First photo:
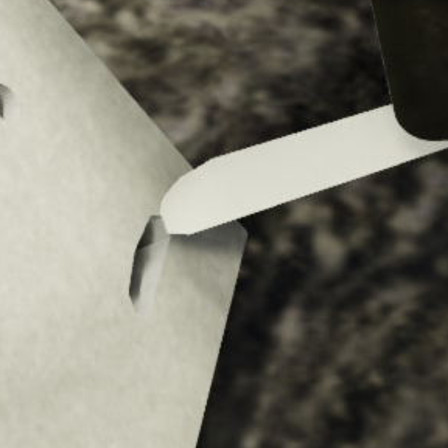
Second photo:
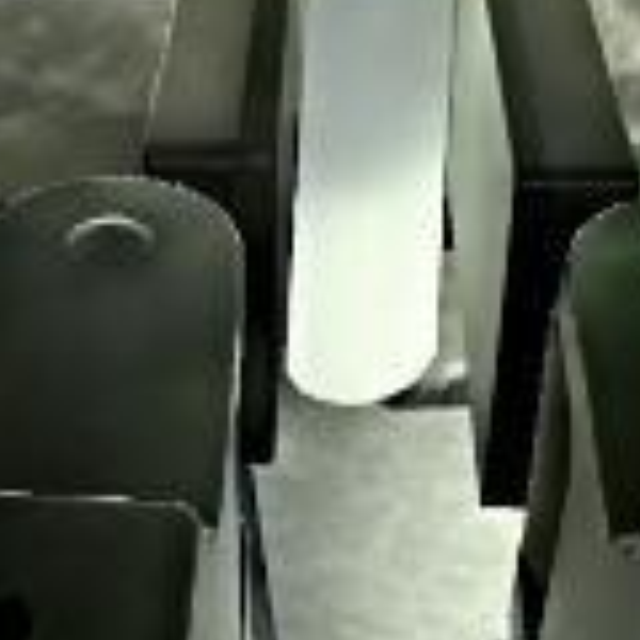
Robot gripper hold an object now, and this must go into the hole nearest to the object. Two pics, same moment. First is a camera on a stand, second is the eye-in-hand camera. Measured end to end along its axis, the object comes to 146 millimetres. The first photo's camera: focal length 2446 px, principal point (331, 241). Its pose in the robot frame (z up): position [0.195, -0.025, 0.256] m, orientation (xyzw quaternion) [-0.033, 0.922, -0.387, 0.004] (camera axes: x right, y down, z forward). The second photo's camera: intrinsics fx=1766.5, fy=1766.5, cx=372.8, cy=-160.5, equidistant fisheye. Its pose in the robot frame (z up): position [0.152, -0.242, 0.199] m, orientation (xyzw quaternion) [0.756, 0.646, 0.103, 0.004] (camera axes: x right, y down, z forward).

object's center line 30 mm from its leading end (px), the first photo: (385, 133)
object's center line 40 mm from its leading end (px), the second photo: (365, 98)
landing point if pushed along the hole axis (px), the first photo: (161, 209)
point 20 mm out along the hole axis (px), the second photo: (473, 264)
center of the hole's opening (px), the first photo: (147, 261)
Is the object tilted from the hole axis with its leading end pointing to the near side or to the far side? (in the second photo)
near side
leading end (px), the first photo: (164, 207)
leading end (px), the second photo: (361, 397)
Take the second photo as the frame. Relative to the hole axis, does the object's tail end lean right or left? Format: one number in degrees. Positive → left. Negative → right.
1
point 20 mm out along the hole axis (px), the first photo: (289, 206)
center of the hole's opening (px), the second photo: (457, 385)
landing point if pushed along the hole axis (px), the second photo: (361, 399)
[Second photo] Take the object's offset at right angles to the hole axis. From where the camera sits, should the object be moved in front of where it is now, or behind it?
behind
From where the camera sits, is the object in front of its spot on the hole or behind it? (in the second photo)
in front
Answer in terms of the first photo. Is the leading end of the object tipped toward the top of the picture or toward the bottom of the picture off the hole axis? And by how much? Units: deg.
up, 3 degrees
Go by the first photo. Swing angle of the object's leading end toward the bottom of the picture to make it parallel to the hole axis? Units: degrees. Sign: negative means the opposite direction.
3
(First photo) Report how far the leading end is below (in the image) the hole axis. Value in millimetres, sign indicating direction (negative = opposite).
-5.2
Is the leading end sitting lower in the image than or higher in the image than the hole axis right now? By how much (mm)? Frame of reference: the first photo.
higher, 5.2 mm
